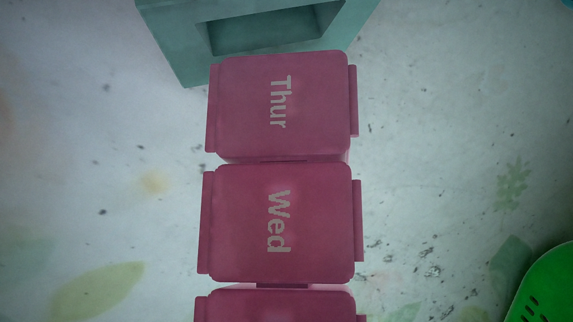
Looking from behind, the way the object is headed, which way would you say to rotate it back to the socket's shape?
Clockwise.
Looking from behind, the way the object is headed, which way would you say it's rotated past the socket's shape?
Counterclockwise.
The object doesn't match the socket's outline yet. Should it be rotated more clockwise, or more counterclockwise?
It should be rotated more clockwise.
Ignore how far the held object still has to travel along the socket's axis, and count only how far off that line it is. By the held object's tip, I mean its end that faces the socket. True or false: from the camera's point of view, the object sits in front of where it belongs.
False
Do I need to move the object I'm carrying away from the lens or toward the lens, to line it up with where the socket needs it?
I need to move it toward the lens.
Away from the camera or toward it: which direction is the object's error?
Away from the camera.
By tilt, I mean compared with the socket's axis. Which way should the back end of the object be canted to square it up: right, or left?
It should be canted right.
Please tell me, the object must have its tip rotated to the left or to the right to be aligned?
To the left.
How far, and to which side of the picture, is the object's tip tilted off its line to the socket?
12° to the right
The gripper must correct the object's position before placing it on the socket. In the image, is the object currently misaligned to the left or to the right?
To the right
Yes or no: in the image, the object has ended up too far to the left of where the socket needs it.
No
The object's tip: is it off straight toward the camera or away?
Away, by 12°.
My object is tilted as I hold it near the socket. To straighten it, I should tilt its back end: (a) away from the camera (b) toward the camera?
a
